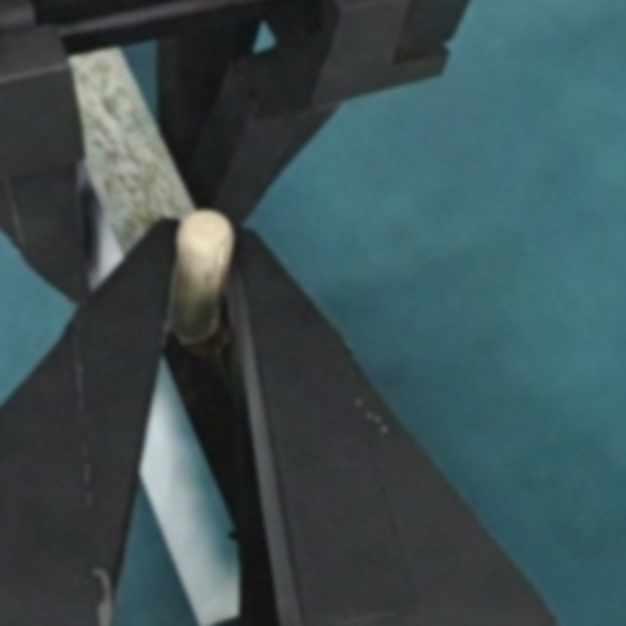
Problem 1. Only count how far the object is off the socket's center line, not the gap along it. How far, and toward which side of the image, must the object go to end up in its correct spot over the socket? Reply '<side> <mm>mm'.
right 2mm

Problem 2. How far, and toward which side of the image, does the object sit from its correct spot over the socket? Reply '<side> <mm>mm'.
left 2mm

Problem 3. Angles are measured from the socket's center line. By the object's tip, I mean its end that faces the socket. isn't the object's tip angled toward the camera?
yes

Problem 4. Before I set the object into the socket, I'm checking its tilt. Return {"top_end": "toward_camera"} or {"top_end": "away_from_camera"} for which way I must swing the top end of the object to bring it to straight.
{"top_end": "toward_camera"}
